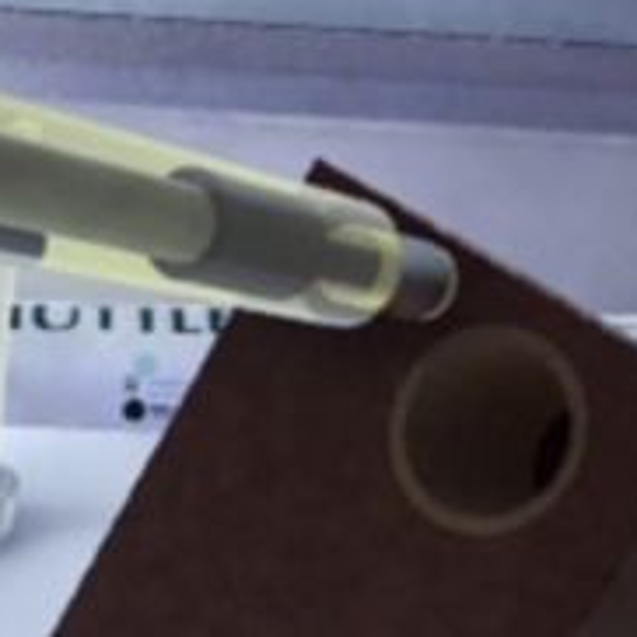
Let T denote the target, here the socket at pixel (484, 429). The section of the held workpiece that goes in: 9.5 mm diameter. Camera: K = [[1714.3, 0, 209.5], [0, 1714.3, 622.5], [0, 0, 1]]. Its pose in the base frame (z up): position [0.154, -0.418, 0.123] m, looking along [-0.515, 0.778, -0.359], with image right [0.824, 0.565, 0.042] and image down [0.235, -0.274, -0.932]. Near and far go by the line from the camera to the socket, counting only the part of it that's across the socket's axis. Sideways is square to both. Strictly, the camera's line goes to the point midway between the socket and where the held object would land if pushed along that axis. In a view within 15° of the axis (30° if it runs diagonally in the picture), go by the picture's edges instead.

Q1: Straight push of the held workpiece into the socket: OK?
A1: No. Tilt the held workpiece's back end 6° up in the image and 4° towards the camera, pivoting on its leading end. Move the held workpiece 9.0 mm down in the image and 9.4 mm towards the camera. Then guide it straight in.

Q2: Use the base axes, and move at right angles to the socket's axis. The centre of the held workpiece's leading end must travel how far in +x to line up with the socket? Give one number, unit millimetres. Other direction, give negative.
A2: 7.5

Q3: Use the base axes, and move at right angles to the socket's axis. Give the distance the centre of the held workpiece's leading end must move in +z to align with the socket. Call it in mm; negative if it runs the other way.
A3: -10.1

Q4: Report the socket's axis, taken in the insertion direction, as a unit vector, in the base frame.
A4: [0.00, 0.95, -0.31]

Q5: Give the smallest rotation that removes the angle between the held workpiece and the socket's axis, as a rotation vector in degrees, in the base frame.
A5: [-5, 2, 5]

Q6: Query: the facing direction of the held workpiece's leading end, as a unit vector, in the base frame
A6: [0.09, 0.97, -0.23]
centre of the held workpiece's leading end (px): (424, 282)
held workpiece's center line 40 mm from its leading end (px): (95, 201)
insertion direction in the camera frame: [0.52, 0.03, 0.85]
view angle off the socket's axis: 24°
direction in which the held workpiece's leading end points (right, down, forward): [0.62, -0.03, 0.79]
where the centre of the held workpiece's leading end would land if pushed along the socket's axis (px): (431, 285)
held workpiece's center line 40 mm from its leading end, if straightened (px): (152, 153)
